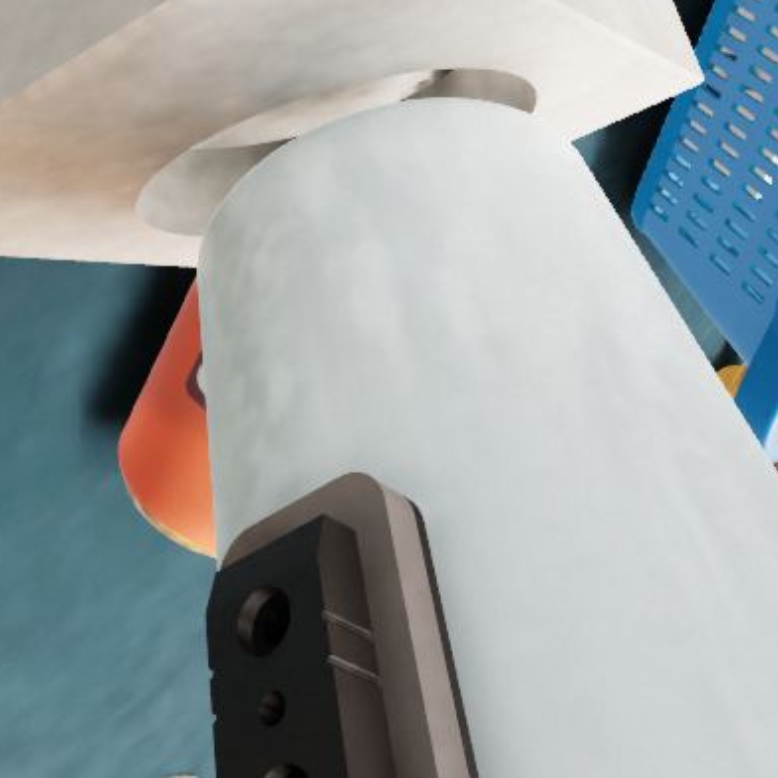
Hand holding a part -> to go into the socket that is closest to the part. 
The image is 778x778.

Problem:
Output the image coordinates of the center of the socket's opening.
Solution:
(338, 161)
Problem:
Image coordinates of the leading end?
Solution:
(393, 235)
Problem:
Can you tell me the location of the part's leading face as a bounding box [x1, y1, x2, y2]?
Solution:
[197, 91, 583, 351]
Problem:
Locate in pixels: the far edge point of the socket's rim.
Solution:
(355, 210)
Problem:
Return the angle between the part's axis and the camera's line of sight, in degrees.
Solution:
52.8°
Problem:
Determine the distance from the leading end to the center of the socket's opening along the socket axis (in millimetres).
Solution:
14 mm
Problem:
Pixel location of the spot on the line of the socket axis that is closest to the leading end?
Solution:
(363, 243)
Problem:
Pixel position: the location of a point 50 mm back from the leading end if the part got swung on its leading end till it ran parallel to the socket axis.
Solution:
(493, 558)
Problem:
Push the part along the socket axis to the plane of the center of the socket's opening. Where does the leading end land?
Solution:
(367, 153)
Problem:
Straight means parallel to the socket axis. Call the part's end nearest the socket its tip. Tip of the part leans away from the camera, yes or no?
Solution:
Yes
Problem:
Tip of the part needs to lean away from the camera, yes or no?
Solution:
No
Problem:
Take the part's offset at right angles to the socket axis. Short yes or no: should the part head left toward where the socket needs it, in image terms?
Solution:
Yes
